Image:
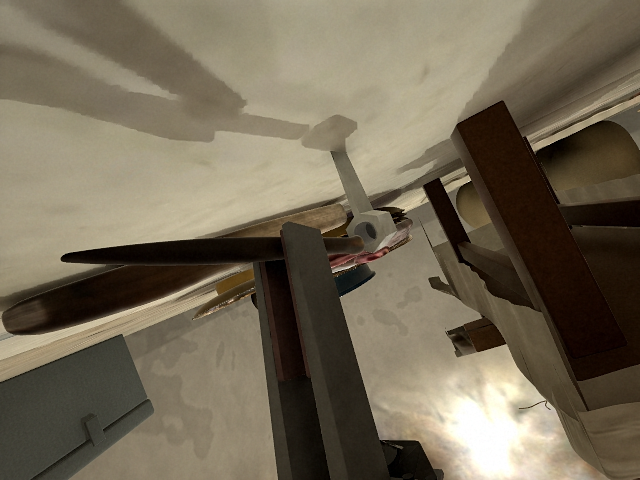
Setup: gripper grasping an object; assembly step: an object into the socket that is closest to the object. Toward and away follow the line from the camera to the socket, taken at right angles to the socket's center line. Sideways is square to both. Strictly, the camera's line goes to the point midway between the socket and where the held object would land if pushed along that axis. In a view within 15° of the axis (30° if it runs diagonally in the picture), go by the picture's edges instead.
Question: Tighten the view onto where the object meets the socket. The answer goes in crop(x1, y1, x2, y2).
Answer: crop(310, 190, 410, 290)
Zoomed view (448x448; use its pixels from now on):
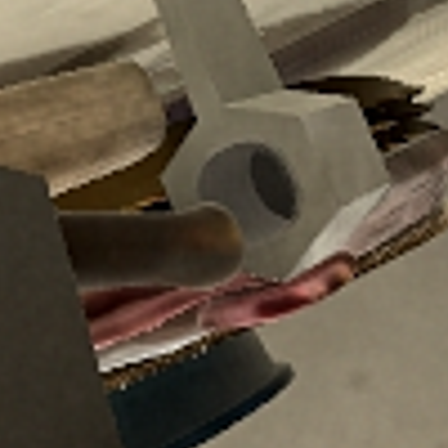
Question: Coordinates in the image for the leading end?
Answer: [210, 246]
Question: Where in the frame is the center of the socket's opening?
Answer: [246, 192]
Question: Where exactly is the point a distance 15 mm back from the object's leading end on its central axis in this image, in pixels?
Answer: [151, 249]
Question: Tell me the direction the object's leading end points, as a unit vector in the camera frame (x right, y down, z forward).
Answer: [0.59, -0.01, 0.80]
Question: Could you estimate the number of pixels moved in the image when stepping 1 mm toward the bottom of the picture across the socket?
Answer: 7.4
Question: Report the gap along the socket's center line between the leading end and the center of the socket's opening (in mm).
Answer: 7.5 mm
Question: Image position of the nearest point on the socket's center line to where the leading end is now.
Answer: [223, 202]
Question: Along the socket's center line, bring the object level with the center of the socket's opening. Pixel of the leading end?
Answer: [233, 235]
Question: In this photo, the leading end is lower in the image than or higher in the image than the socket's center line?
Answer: lower
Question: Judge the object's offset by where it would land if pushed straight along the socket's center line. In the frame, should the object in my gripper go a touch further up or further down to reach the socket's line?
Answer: up
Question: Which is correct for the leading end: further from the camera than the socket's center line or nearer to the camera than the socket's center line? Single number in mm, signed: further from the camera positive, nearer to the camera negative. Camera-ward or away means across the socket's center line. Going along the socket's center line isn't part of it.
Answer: 4.4
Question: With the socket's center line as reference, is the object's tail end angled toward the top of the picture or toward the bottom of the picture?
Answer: up
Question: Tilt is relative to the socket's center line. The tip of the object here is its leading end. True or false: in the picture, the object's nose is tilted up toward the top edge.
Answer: False
